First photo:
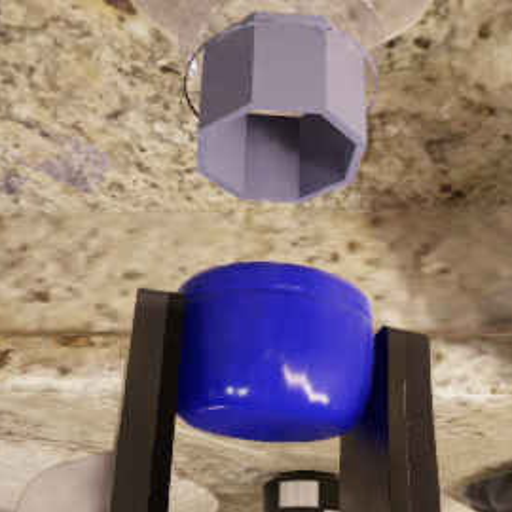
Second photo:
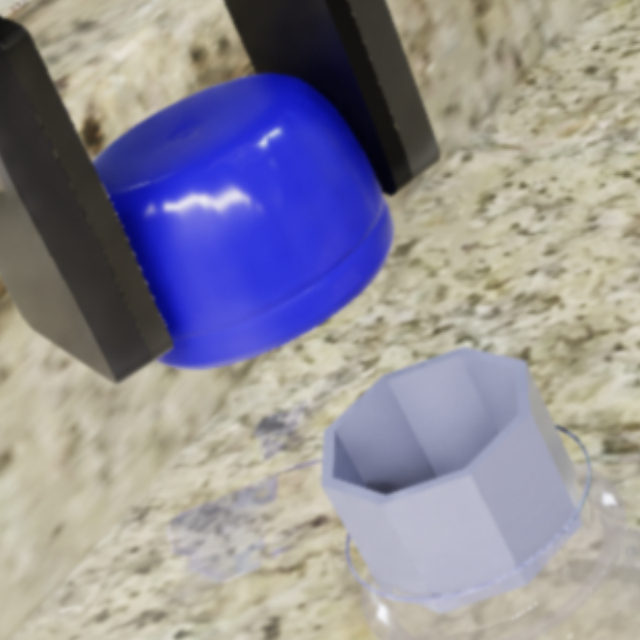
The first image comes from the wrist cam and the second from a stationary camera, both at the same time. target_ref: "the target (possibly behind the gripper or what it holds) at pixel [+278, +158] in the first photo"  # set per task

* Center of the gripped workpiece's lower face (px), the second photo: [272, 291]
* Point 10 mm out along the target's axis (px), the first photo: [277, 214]
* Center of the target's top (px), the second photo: [424, 421]
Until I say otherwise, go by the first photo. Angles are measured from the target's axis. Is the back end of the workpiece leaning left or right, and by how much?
Left, 2.2°
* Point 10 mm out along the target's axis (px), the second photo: [388, 351]
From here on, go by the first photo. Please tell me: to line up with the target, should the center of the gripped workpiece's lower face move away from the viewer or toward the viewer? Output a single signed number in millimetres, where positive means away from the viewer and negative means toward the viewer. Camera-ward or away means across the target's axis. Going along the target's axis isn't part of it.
-14.9
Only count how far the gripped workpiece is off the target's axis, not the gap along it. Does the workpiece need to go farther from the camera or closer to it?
Closer to the camera, by 14.9 mm.
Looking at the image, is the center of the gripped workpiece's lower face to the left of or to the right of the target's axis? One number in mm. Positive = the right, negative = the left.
-0.4
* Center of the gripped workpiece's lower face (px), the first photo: [272, 299]
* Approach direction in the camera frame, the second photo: [0.34, 0.75, 0.57]
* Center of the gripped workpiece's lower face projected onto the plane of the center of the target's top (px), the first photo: [275, 210]
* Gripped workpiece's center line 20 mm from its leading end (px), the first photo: [264, 423]
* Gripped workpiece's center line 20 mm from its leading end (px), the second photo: [186, 135]
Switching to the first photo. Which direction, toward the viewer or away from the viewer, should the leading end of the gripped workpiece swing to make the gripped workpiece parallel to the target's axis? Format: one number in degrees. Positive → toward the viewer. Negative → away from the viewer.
-4.0
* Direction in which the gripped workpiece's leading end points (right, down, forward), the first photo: [0.08, -0.93, 0.36]
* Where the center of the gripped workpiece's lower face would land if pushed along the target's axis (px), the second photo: [333, 404]
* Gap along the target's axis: 16.6 mm
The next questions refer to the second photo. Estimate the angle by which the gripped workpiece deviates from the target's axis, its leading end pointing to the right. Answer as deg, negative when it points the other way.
0.5
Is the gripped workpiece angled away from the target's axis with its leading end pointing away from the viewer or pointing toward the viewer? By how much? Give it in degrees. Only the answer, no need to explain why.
Toward, 4.5 degrees
